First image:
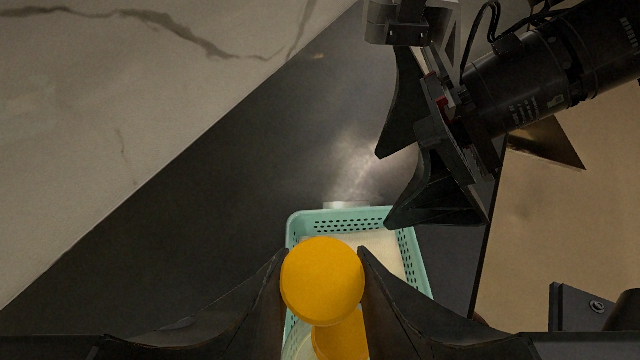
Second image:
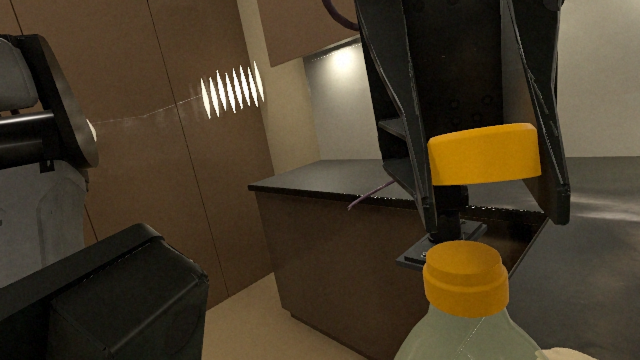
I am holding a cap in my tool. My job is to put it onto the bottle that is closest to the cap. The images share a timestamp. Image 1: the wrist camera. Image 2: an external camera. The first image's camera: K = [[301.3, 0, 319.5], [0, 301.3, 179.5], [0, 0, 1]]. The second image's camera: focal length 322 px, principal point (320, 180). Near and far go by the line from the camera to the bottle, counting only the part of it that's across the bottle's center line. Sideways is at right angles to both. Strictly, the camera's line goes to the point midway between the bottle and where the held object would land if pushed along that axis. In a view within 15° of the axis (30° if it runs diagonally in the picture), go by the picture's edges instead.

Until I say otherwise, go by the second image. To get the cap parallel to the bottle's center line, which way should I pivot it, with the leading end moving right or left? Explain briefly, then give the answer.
Leading end at (482, 179)
10 mm back along its center line: (479, 149)
If it were straight, that would be at (480, 150)
The difference has a component of 1.0 px left
At about 3.38 px/mm, that's 1.0 / 3.38 = 0.3 mm
Its back end leans asin(0.3 / 10) = 2° that way, so its leading end points right
Final answer: left
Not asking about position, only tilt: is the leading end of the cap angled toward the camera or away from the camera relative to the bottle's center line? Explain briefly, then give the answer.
If it were straight, the cap would be seen about 74° from end-on
It's seen about 87° from end-on
Its back end leans 87 - 74 = 13° away from the camera, so its leading end points toward the camera
Final answer: toward
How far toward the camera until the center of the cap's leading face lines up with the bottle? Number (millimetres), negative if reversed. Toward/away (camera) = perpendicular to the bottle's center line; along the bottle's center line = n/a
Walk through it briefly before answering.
The second image: leading end at (482, 179), bottle at (461, 255)
The first image: leading end at (322, 283), bottle at (342, 331)
Let g be the gap along the axis, d the offset away from the second image's camera, and s the offset to the right in the second image
s ≈ 8.9 mm
In the second image it looks 24.6 mm out along the axis: 0.88 g + 0.47 d - 0.02 s = 24.6
In the first image it looks 17.3 mm out along the axis: 0.25 g - 0.97 d = 17.3
Solving: g = 33.1 mm, d = -9.3 mm
Final answer: -9.3
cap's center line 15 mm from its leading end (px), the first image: (321, 277)
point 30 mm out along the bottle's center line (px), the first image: (342, 310)
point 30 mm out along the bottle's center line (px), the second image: (455, 182)
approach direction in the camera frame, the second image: [0.18, 0.96, 0.22]
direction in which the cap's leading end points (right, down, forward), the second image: [0.12, 0.99, 0.01]
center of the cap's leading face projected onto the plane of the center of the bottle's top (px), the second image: (488, 268)
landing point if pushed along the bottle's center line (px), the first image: (325, 309)
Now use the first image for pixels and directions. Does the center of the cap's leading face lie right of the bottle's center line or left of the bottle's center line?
left
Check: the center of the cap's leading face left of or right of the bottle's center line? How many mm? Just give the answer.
left, 7.9 mm
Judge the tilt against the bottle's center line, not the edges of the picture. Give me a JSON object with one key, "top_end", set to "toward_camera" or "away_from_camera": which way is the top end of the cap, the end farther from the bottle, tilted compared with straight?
{"top_end": "toward_camera"}
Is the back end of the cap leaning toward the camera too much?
Yes
